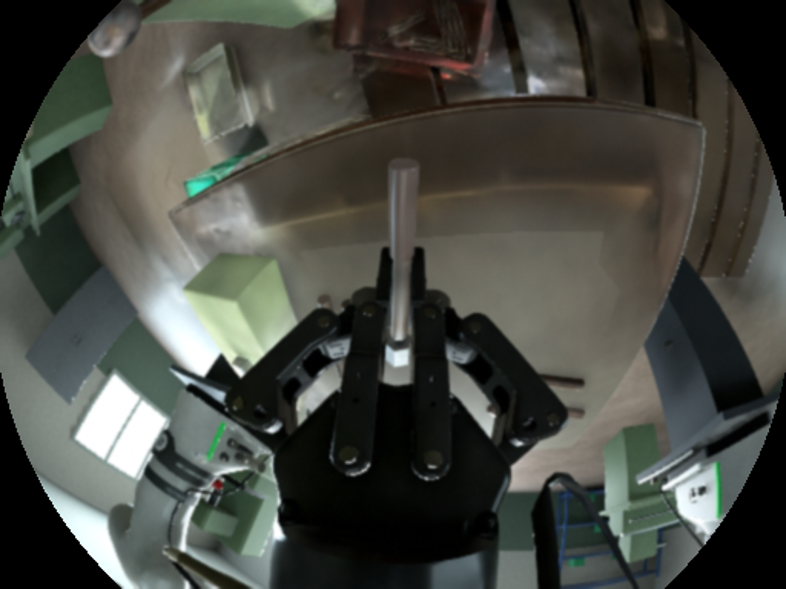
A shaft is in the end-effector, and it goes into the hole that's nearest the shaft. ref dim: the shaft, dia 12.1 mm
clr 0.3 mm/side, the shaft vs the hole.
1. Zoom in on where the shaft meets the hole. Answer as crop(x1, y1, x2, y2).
crop(310, 260, 470, 420)
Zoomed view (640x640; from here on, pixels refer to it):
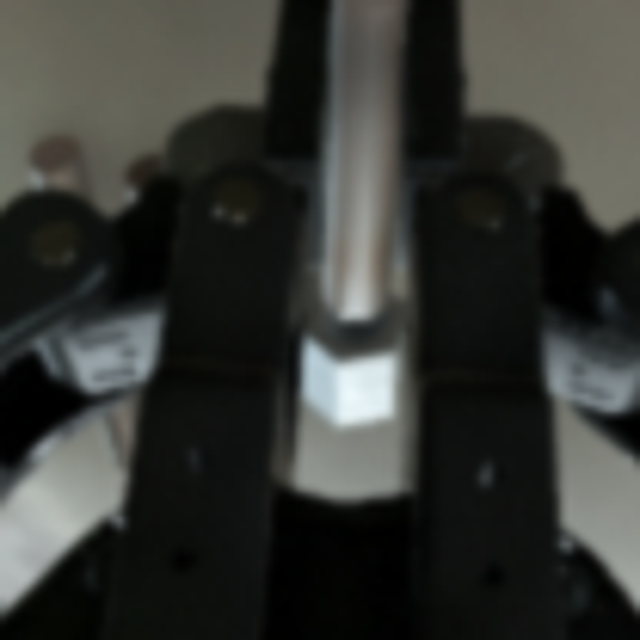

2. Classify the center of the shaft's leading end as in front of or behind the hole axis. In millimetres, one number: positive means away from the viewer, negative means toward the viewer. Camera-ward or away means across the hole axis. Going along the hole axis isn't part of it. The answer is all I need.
-3.7

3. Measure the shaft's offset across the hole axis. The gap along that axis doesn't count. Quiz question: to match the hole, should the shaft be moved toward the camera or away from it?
Away from it

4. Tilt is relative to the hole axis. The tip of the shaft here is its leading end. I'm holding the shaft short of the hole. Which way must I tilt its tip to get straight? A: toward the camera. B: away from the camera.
A

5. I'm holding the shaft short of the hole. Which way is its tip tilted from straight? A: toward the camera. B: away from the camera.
B

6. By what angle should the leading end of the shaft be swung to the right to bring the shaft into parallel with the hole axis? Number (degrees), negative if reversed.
1

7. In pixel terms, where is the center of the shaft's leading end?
(356, 293)

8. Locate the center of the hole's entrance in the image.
(354, 317)

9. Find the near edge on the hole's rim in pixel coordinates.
(354, 344)

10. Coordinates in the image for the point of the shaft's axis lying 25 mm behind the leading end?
(359, 212)

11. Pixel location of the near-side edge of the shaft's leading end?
(356, 323)

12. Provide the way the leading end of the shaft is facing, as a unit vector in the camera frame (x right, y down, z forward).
[0.00, 0.64, 0.77]

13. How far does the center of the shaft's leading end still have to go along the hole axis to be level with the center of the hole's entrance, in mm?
11.5 mm

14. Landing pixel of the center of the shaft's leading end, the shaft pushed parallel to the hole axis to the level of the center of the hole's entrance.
(355, 332)

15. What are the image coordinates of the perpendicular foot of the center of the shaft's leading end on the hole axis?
(355, 277)
